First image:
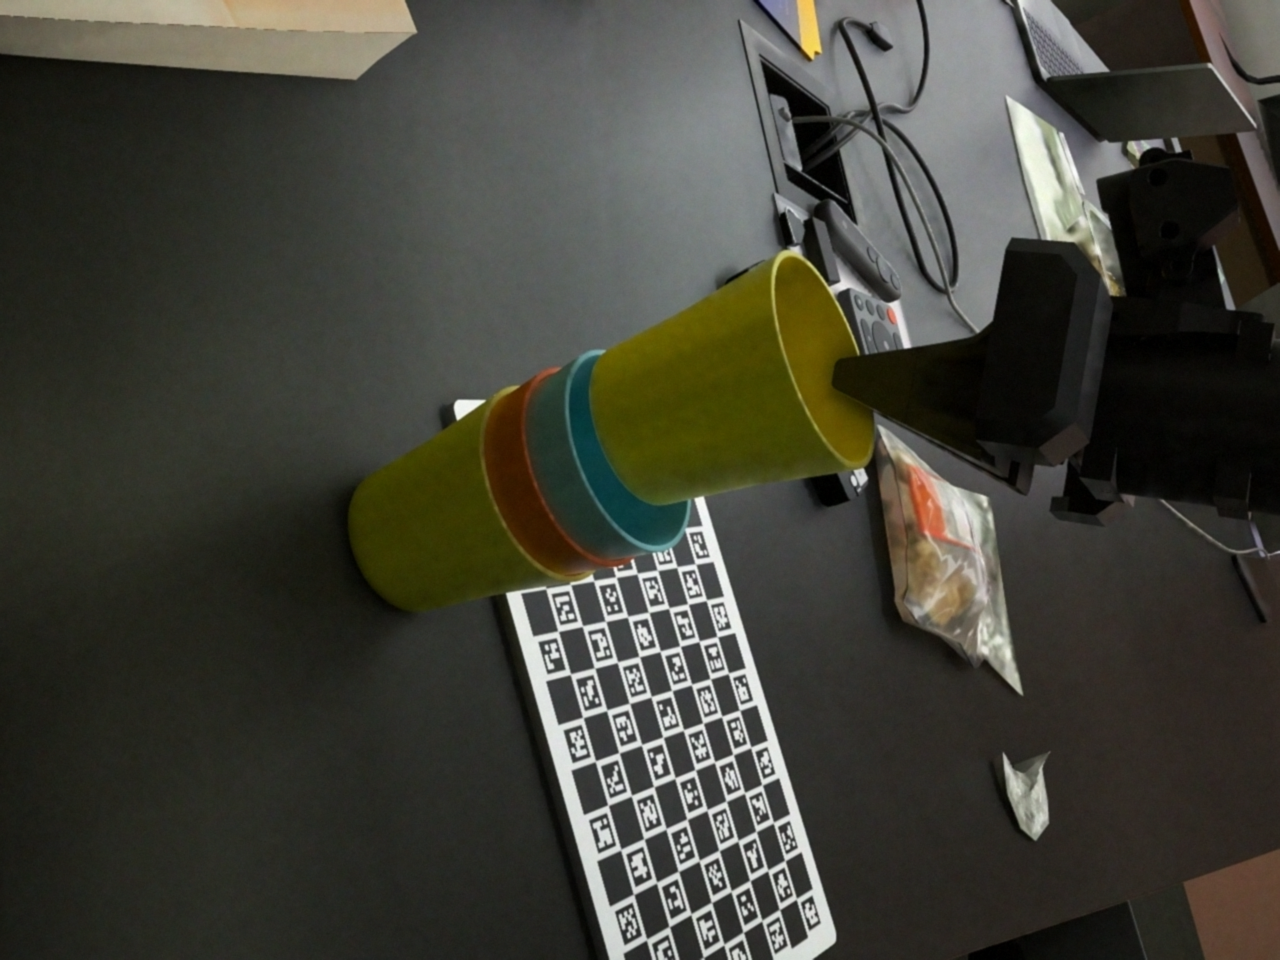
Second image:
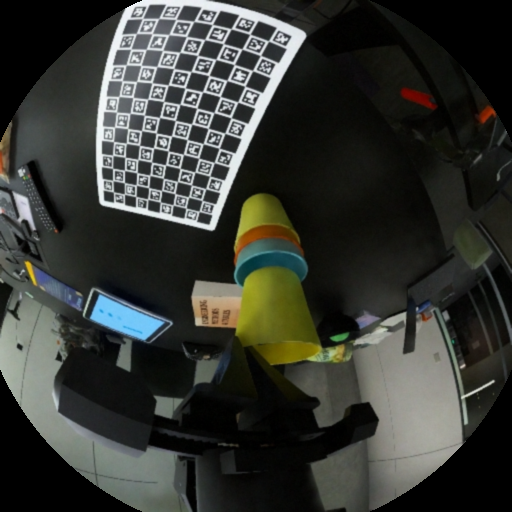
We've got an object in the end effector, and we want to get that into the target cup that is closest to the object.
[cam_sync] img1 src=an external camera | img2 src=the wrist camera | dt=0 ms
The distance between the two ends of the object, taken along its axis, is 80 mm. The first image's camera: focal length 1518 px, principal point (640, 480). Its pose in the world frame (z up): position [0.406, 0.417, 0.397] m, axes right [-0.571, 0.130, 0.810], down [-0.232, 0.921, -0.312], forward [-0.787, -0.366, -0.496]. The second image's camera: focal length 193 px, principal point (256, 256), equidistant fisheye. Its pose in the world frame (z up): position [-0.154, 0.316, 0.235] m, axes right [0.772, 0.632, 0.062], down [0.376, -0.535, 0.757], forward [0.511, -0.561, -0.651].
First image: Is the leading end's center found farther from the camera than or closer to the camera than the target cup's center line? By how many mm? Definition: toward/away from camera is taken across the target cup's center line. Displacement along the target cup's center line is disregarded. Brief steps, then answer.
The first image: leading end at (628, 430), target cup at (631, 449)
The second image: leading end at (271, 282), target cup at (271, 276)
Let g be the gap along the axis, d the offset away from the first image's camera, and s the offset downward in the first image
s ≈ -6.8 mm
In the first image it looks 1.7 mm out along the axis: 0.87 g + 0.49 d = 1.7
In the second image it looks -0.5 mm across the axis (right is positive): -0.94 d + 0.35 s = -0.5
Solving: g = 3.1 mm, d = -2.0 mm
So: closer, 2.0 mm
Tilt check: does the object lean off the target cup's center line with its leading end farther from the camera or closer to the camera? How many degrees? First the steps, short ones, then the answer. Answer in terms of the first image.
If it were straight, the object would be seen about 61° from end-on
It's seen about 64° from end-on
Its tail end leans 64 - 61 = 3° farther from the camera, so its leading end points closer to the camera
So: closer, 3°
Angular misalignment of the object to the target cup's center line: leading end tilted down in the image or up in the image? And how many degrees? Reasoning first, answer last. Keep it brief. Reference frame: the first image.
Leading end at (628, 430)
50 mm back along its center line: (749, 387)
If it were straight, that would be at (744, 383)
The difference has a component of 5.4 px down in the image
At about 2.85 px/mm, that's 5.4 / 2.85 = 1.9 mm
Its tail end leans asin(1.9 / 50) = 2° that way, so its leading end points up in the image
So: up, 2°
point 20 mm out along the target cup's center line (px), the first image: (675, 431)
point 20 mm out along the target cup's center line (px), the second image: (273, 292)
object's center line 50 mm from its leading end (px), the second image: (274, 325)
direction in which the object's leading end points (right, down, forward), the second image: [-0.01, -0.72, 0.69]
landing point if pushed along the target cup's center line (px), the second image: (271, 279)
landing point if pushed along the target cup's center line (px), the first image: (621, 433)
